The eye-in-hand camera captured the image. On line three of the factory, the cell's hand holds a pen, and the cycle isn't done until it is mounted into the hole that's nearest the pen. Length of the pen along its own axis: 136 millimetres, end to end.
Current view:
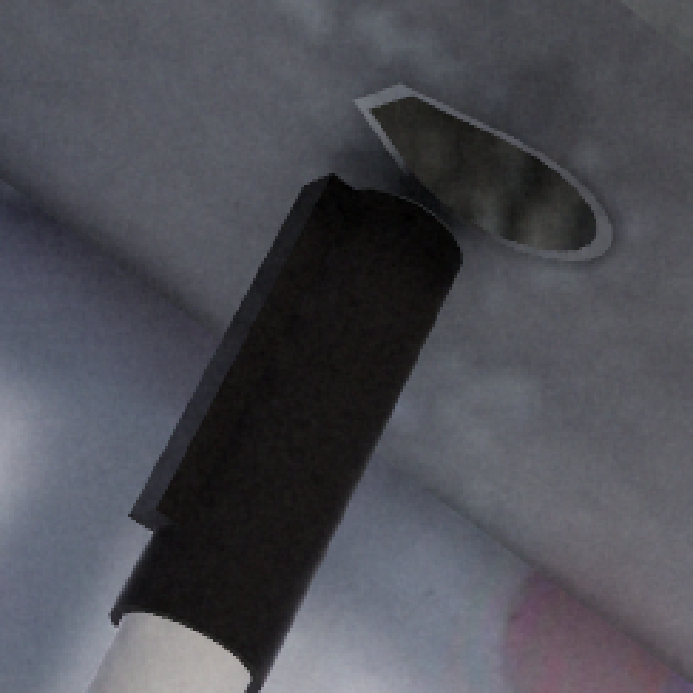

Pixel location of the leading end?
(390, 217)
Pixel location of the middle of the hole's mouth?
(484, 177)
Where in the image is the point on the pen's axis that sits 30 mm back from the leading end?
(201, 588)
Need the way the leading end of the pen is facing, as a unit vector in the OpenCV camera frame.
[0.41, -0.81, 0.43]
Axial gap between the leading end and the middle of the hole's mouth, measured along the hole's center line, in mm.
2.0 mm
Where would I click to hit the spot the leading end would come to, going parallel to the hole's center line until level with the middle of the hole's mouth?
(403, 194)
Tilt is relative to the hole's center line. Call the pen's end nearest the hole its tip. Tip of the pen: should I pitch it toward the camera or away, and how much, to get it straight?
Toward, 5°
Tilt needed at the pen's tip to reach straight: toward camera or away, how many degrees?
Toward, 5°
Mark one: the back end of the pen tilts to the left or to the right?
right
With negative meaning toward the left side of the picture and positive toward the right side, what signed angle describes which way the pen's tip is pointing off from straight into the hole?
-3°
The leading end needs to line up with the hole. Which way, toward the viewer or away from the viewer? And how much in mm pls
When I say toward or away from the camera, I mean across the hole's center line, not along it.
toward, 9.5 mm
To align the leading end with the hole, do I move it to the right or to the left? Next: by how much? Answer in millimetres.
right, 4.2 mm
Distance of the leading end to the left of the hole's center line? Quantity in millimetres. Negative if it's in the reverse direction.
+4.2
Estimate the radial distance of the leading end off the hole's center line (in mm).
10.4 mm
